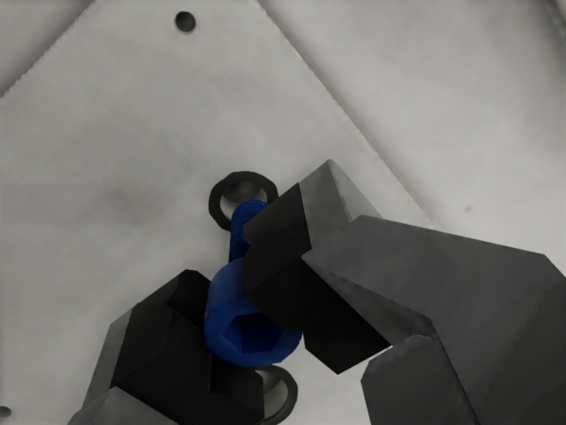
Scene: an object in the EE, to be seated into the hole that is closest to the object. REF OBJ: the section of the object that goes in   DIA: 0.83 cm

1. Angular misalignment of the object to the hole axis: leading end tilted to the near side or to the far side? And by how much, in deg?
Near side, 3.4°
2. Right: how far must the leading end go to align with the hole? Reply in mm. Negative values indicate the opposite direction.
-1
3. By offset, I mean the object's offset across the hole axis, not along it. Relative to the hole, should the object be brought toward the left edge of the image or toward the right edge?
It should be brought toward the left edge.
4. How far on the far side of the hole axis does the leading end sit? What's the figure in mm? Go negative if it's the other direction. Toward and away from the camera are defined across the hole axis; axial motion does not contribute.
2
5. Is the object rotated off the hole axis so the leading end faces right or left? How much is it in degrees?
Right, 7.3°
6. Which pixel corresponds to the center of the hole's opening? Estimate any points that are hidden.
(244, 203)
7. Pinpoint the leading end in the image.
(254, 218)
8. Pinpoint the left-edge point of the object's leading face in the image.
(231, 221)
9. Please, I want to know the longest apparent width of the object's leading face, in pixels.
46 px
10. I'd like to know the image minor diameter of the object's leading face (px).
39 px
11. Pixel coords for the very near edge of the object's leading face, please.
(250, 198)
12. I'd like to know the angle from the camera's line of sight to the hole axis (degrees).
24.7°
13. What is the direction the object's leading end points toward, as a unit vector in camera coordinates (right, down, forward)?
[-0.04, -0.50, 0.86]
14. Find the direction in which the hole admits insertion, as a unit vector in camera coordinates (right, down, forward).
[-0.15, -0.43, 0.89]
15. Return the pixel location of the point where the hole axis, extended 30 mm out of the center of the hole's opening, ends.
(263, 300)
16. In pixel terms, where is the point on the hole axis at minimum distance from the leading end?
(245, 211)
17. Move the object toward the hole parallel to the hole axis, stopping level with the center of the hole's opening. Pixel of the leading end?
(252, 210)
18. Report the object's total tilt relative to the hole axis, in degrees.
8.0°
